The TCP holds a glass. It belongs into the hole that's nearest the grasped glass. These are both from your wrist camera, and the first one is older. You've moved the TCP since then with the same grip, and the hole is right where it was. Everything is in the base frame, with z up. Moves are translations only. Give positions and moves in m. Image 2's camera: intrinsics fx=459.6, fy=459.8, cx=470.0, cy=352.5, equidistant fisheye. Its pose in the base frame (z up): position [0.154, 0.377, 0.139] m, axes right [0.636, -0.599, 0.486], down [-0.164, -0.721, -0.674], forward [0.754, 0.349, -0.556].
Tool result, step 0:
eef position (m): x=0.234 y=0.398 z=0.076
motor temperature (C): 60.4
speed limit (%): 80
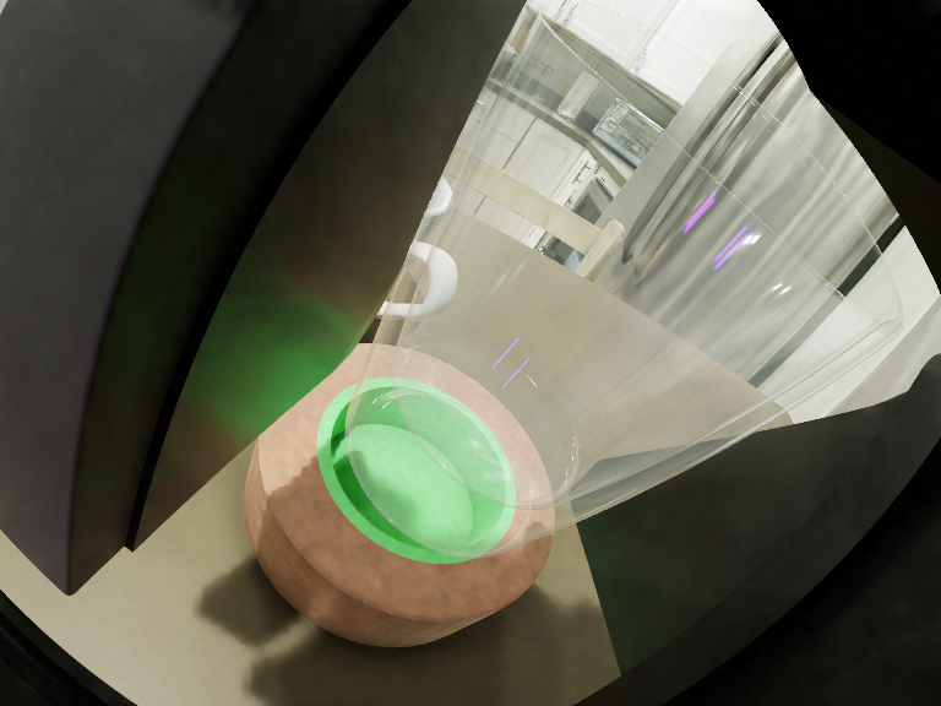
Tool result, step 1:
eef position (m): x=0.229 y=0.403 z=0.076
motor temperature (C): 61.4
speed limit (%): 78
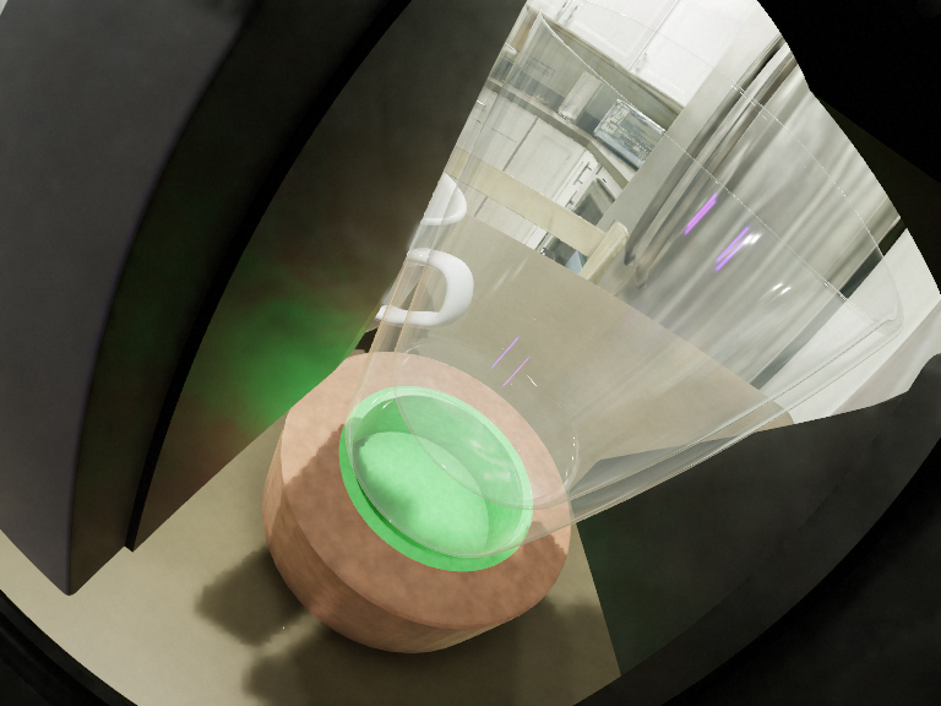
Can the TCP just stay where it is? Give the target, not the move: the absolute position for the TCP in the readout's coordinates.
x=0.229 y=0.403 z=0.076

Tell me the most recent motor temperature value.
61.4 C

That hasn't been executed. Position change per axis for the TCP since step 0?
x=-0.005 y=0.005 z=0.000

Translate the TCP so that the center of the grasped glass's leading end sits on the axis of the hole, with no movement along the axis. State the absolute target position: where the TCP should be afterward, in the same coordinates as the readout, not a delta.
x=0.251 y=0.408 z=0.076
